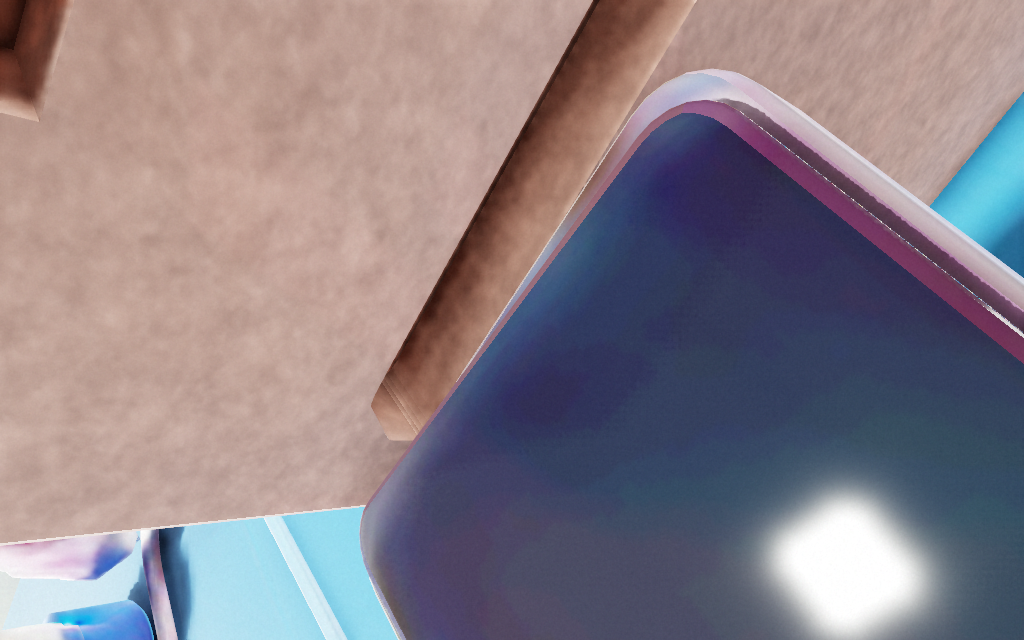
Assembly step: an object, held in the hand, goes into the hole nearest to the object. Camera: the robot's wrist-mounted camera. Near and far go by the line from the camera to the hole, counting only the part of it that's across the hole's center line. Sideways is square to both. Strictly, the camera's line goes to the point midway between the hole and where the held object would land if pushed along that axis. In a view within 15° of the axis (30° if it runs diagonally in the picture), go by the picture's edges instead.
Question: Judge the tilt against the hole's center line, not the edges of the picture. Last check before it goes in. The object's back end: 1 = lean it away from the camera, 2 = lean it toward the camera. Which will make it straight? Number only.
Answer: 2
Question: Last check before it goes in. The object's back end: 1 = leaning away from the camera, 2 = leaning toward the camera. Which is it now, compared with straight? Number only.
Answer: 1
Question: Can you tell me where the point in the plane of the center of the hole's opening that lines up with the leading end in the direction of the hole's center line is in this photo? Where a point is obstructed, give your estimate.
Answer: (438, 275)
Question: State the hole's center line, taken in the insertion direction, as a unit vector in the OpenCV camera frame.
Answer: [-0.54, -0.60, 0.59]
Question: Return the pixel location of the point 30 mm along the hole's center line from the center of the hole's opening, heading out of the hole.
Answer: (683, 346)
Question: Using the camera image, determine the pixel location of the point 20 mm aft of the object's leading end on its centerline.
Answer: (587, 467)
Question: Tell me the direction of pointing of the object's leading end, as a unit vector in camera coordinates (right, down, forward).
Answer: [-0.53, -0.68, 0.51]
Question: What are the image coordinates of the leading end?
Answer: (489, 337)
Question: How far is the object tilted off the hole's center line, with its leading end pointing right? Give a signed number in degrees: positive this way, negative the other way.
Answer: 3.3
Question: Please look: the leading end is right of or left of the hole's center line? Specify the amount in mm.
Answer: 15.0 mm left
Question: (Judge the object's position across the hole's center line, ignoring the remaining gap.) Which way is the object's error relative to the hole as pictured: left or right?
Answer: Left
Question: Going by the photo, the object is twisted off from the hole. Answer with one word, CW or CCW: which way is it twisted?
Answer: CCW
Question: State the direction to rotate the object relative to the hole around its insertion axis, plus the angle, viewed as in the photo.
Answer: clockwise, 2.0°
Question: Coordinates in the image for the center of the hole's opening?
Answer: (528, 202)
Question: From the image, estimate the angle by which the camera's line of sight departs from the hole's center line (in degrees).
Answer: 48.4
